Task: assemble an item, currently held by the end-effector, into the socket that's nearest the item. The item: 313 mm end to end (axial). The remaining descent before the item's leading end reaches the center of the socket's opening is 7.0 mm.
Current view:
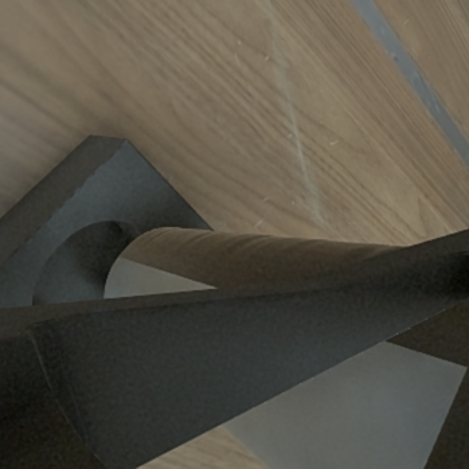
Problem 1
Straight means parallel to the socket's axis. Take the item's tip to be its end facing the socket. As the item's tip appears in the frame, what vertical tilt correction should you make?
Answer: Tip tilted up
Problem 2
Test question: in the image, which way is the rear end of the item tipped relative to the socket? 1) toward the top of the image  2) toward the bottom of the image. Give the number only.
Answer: 1
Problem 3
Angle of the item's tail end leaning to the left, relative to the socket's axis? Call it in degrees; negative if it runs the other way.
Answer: 6
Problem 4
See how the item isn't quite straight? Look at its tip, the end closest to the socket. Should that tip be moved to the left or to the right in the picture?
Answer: Left
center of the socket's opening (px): (101,286)
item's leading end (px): (162,286)
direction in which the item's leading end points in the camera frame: [-0.55, 0.16, 0.82]
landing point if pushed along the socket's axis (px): (154,281)
